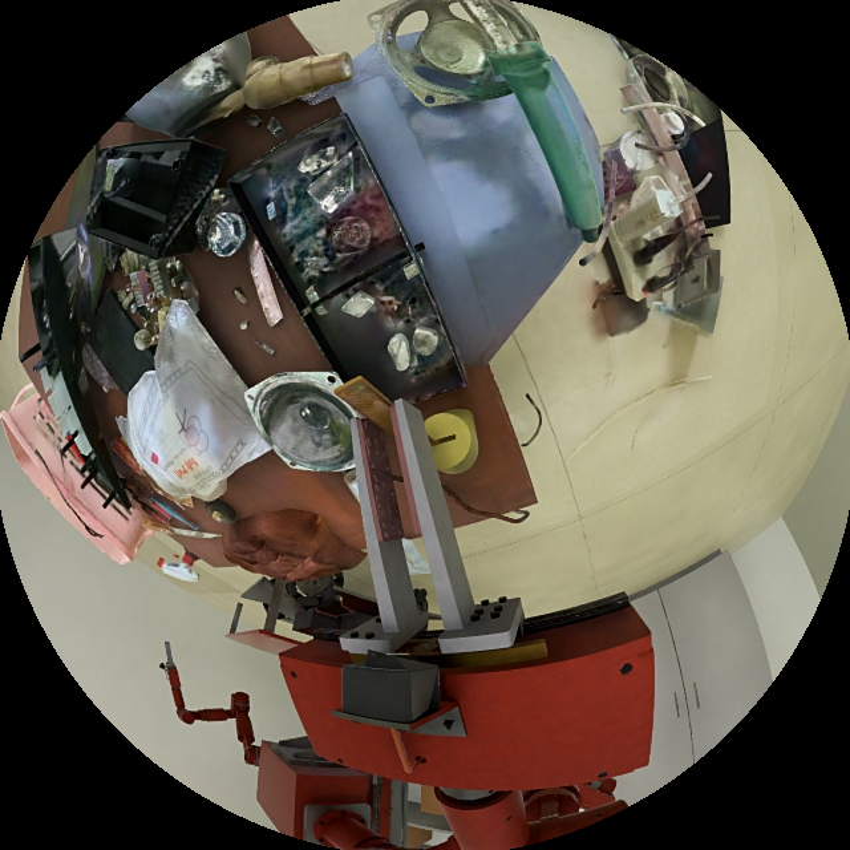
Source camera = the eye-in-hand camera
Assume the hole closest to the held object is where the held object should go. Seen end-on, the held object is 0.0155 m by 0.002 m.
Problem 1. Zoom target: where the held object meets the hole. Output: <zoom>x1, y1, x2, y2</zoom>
<zoom>350, 380, 490, 520</zoom>
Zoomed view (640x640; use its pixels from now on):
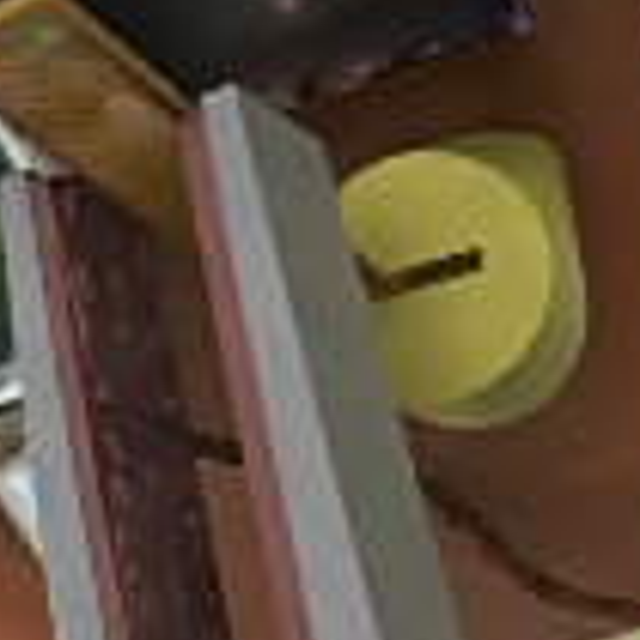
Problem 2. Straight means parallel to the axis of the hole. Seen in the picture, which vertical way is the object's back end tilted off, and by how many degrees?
Up, 9.8°
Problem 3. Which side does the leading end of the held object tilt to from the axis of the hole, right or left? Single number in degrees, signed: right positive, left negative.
6.7
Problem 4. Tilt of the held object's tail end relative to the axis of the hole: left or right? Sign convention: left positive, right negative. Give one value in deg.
6.7
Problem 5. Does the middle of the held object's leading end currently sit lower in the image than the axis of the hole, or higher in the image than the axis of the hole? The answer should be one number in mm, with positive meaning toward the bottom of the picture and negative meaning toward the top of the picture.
4.5
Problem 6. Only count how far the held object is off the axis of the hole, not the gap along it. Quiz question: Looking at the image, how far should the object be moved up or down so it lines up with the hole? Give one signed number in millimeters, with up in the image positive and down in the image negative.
+4.5 mm
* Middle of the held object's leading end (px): x=344, y=310
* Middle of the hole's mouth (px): x=421, y=276
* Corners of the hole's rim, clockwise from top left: x=357, y=283, x=480, y=246, x=486, y=269, x=362, y=306
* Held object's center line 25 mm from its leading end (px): x=248, y=236
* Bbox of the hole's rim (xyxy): [357, 246, 486, 306]
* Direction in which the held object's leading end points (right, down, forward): [0.42, 0.39, 0.82]
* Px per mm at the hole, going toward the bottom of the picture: 7.7
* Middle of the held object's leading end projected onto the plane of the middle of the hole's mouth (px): x=352, y=315
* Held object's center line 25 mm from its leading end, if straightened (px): x=270, y=271
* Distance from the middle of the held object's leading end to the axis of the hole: 10.1 mm
